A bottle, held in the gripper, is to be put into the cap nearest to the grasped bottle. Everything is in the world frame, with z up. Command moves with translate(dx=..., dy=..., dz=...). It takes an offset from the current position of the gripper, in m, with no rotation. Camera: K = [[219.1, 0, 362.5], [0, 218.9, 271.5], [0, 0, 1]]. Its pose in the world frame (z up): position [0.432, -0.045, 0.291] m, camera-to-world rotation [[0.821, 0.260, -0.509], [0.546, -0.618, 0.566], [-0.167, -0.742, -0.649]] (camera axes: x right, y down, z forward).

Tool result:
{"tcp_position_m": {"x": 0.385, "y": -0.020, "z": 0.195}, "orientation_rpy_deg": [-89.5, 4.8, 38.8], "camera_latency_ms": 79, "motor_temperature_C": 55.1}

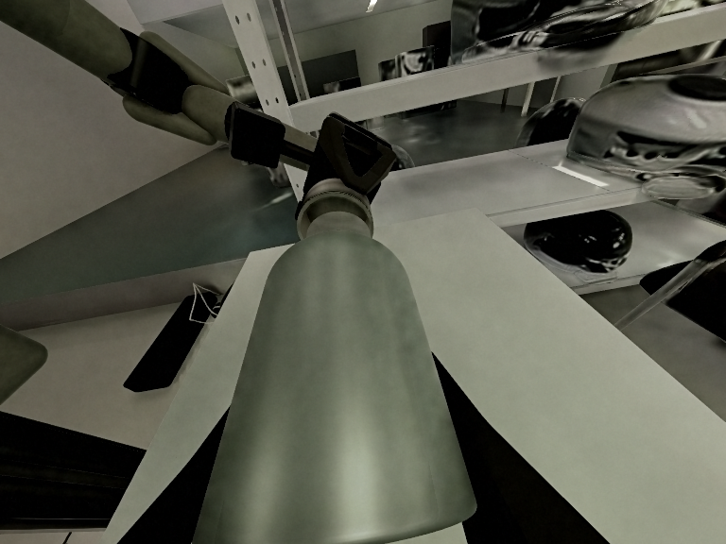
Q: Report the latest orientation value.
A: [-89.5, 4.8, 38.8]
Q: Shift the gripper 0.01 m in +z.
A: translate(dx=0.000, dy=0.000, dz=0.010)
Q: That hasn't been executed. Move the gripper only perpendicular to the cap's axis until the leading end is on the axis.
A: translate(dx=-0.001, dy=-0.001, dz=0.003)
